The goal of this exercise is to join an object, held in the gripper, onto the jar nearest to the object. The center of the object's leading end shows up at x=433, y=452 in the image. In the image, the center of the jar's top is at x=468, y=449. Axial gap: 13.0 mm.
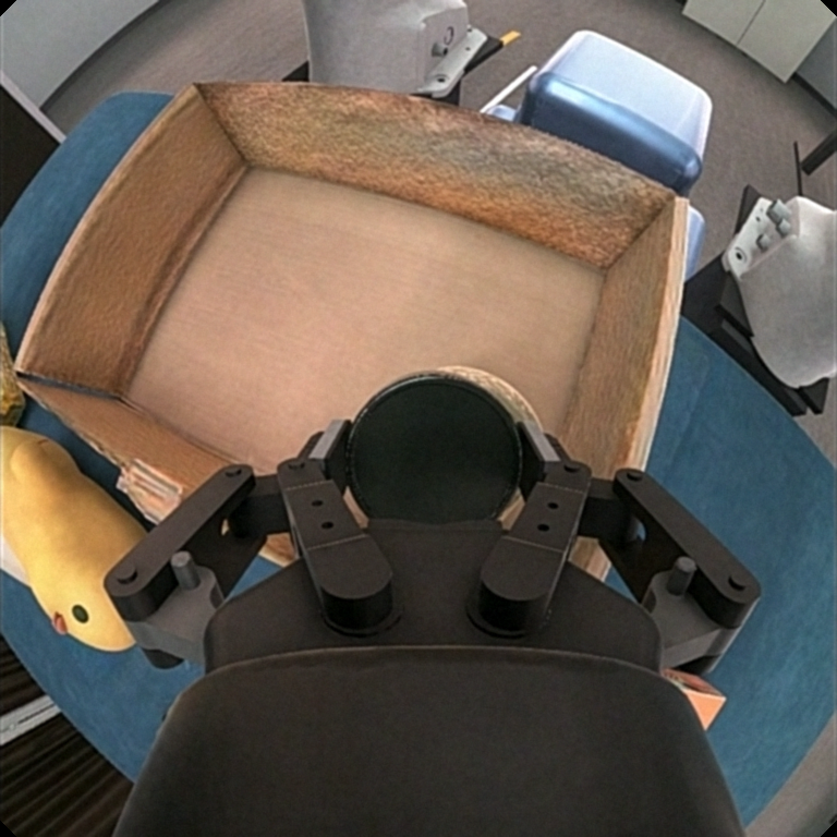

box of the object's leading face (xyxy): [351, 370, 514, 526]
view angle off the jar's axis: 6°
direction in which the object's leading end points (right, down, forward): [0.02, -0.21, 0.98]
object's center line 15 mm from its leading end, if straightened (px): x=433, y=451
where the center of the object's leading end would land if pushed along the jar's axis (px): x=432, y=454

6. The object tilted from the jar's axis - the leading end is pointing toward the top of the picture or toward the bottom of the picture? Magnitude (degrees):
up, 19°

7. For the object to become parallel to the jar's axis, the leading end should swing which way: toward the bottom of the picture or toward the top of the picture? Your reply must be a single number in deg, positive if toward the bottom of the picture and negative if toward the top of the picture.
19

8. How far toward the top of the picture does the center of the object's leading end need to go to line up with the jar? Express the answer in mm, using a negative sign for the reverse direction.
2

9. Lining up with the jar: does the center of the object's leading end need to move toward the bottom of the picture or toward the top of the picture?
up

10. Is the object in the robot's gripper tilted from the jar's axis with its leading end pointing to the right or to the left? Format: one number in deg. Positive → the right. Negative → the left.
0

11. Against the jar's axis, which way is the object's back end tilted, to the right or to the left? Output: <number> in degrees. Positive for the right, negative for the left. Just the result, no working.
0
